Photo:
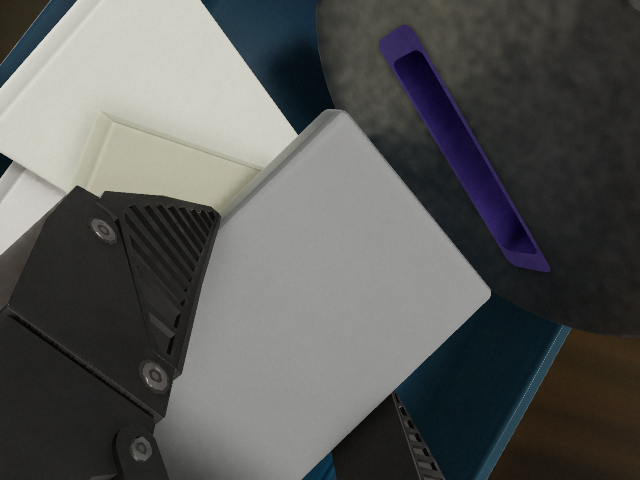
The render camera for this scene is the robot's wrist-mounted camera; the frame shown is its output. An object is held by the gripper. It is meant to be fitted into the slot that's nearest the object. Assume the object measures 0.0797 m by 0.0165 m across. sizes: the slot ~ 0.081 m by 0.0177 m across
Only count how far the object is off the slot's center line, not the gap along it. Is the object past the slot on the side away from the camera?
No
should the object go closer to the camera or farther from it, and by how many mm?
farther from the camera, 9.0 mm
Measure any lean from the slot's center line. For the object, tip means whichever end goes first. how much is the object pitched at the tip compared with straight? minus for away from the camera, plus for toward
+12°
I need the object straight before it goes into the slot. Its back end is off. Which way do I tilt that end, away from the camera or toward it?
Toward the camera.
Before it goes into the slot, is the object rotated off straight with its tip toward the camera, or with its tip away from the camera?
It's rotated with its tip toward the camera.
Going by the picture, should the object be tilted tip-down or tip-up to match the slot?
tip-down
